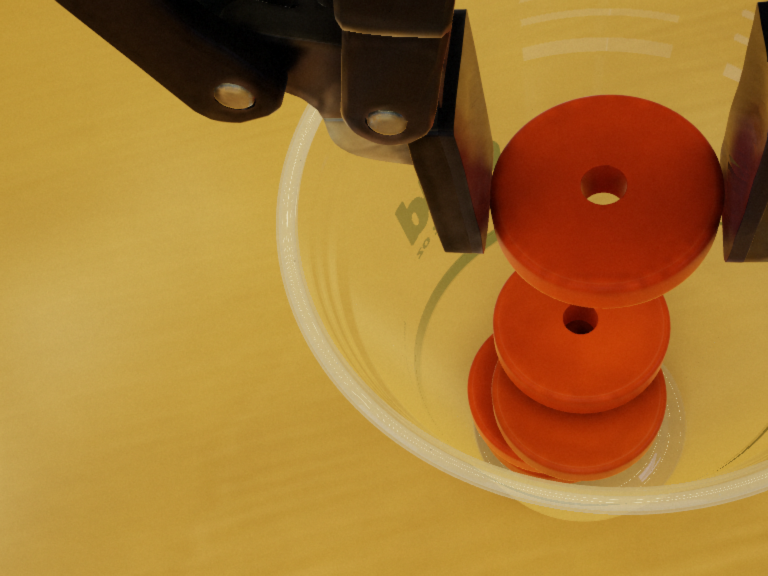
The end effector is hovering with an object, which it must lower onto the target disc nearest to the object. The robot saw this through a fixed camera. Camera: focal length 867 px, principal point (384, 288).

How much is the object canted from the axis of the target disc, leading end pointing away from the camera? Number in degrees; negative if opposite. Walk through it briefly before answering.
Leading end at (602, 211)
10 mm back along its center line: (603, 181)
If it were straight, that would be at (606, 179)
The difference has a component of 2.2 px toward the camera
At about 5.12 px/mm, that's 2.2 / 5.12 = 0.4 mm
Its upper end leans asin(0.4 / 10) = 2° that way, so its leading end points away from the camera
Final answer: 2

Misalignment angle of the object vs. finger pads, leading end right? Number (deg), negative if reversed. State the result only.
0

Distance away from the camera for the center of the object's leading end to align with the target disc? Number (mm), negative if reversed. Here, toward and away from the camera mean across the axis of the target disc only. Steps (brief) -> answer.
Leading end at (602, 211), target disc at (580, 318)
Gap along the axis ≈ 42.0 mm
Pushed straight on, it lands at (590, 313)
Its miss has a component of 6.4 px away from the camera
Scale that way ≈ 4.18 px/mm
Offset = 6.4 / 4.18 = 1.5 mm
Final answer: -1.5

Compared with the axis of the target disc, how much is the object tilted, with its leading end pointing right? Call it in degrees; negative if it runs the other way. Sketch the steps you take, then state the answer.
Leading end at (602, 211)
10 mm back along its center line: (603, 181)
If it were straight, that would be at (606, 179)
The difference has a component of 2.9 px left
At about 6.26 px/mm, that's 2.9 / 6.26 = 0.5 mm
Its upper end leans asin(0.5 / 10) = 3° that way, so its leading end points right
Final answer: 3

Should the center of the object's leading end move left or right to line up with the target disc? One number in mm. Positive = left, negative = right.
2.0

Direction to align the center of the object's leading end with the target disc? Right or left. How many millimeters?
2.0 mm left

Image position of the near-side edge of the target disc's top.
(571, 400)

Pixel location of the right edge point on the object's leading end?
(718, 218)

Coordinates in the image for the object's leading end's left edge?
(495, 204)

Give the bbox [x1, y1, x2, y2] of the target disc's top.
[493, 243, 669, 400]

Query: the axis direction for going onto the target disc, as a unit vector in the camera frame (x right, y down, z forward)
[0.16, 0.45, 0.88]

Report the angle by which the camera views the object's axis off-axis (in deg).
29

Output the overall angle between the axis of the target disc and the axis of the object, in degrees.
4
